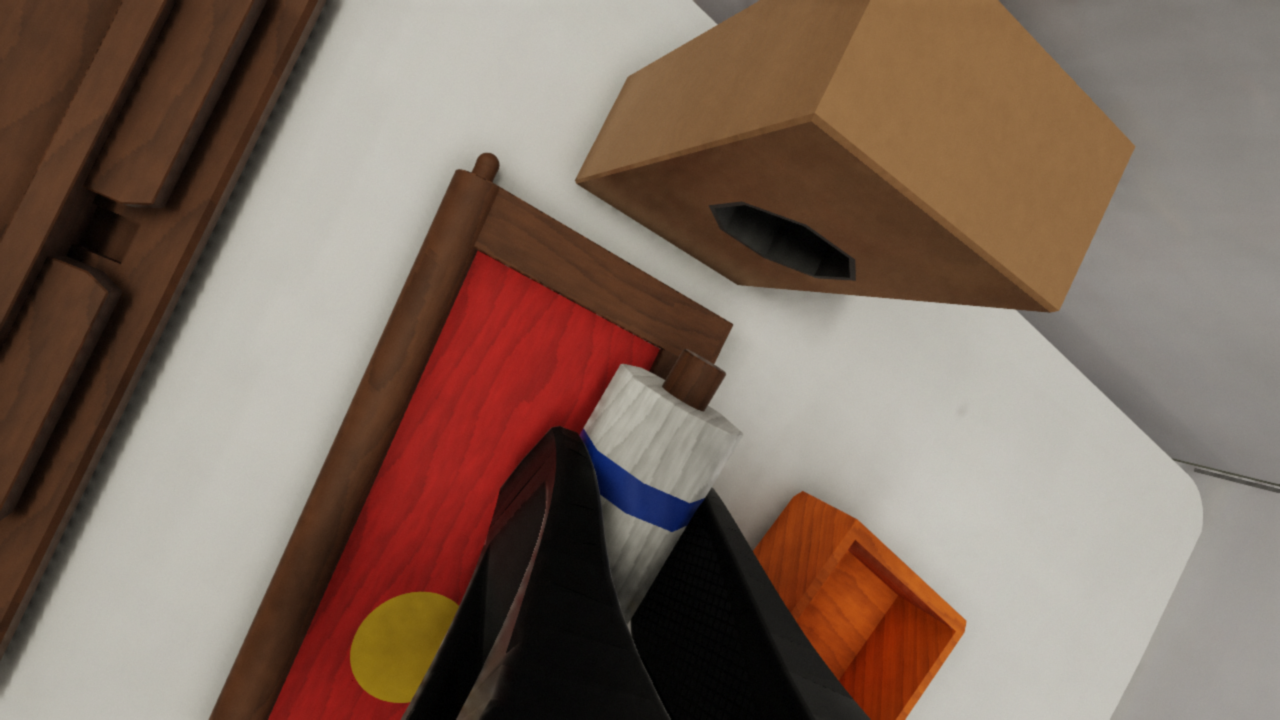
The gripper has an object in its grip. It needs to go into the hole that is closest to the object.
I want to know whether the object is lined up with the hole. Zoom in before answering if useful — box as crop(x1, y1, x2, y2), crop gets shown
crop(450, 80, 1060, 690)
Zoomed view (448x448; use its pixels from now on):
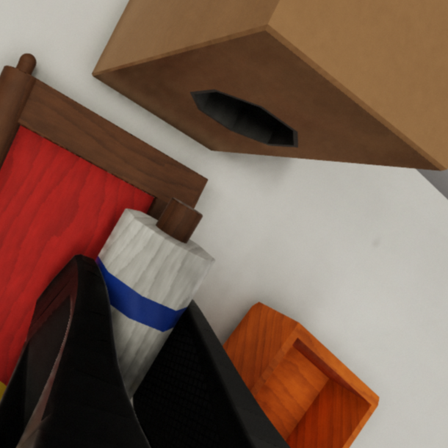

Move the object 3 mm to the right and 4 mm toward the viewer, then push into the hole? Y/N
No. That move goes the wrong way. Tilt the object's rear end 5° to the right and 9° toward the viewer, pivoting on its leading end. Move the object 3 mm to the right and 4 mm away from the viewer. Then slide it straight in.
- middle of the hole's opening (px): (244, 119)
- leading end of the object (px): (187, 206)
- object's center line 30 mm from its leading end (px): (126, 308)
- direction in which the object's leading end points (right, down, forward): [0.50, -0.86, -0.11]
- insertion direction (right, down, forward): [0.45, -0.89, 0.05]
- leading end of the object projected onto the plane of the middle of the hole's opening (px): (234, 110)
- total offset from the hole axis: 5 mm
